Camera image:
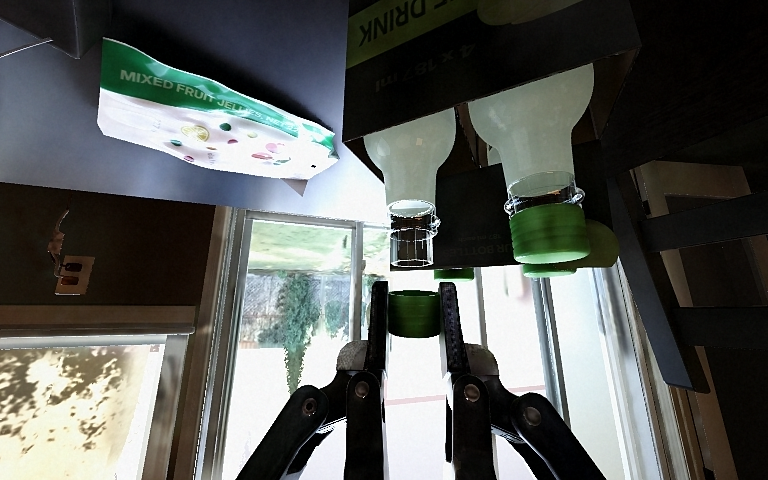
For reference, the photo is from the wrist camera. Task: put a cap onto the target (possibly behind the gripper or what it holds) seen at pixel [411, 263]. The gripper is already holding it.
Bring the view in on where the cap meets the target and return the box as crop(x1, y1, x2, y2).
crop(360, 230, 490, 360)
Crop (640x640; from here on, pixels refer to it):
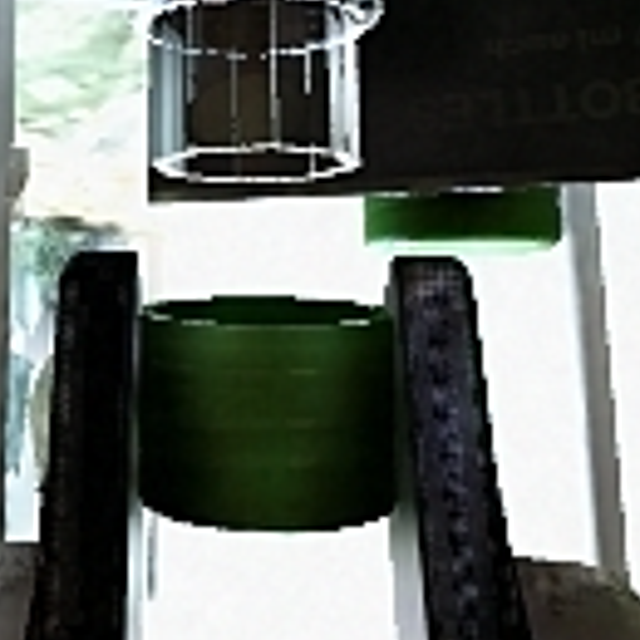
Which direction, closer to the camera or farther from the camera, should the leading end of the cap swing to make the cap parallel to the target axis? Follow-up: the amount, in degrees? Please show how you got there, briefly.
If it were straight, the cap would be seen about 86° from end-on
It's seen about 97° from end-on
Its rear end leans 97 - 86 = 11° farther from the camera, so its leading end points closer to the camera
Final answer: Farther, 11 degrees
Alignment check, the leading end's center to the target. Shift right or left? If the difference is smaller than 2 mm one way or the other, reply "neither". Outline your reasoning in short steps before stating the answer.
Leading end at (265, 309), target at (255, 165)
Gap along the axis ≈ 13.6 mm
Pushed straight on, it lands at (261, 165)
Its miss has a component of 5.8 px right
Scale that way ≈ 10.44 px/mm
Offset = 5.8 / 10.44 = 0.6 mm
Final answer: neither
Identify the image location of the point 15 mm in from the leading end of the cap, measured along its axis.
(266, 472)
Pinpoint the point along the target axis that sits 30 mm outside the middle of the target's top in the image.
(264, 492)
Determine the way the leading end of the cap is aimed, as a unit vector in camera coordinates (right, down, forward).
[0.00, -1.00, 0.06]
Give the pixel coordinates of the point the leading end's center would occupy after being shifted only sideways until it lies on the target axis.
(259, 309)
